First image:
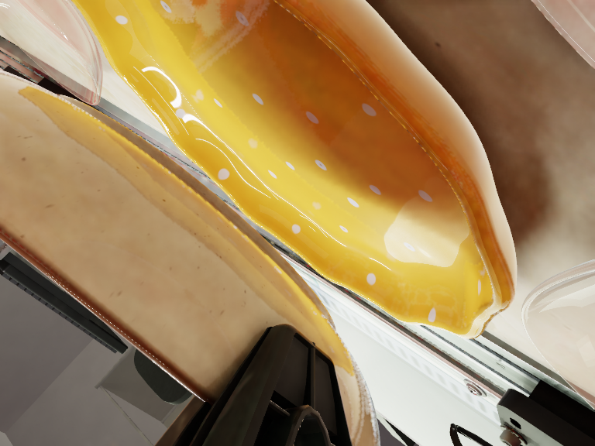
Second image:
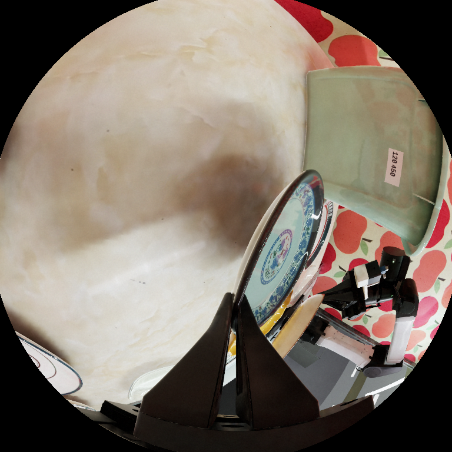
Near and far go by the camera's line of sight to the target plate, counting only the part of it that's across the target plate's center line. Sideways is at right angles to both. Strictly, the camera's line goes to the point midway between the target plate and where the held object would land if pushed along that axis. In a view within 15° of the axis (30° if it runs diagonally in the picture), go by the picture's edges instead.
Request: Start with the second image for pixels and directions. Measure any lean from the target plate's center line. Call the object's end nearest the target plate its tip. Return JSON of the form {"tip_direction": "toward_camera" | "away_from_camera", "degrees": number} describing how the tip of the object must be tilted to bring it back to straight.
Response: {"tip_direction": "away_from_camera", "degrees": 1.6}

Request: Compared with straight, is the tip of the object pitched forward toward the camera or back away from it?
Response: The tip is pitched forward toward the camera.

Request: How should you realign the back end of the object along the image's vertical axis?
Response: Tilt it down

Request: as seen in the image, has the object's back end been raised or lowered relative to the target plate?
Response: it's been raised.

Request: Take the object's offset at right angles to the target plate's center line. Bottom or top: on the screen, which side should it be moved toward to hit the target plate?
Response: bottom
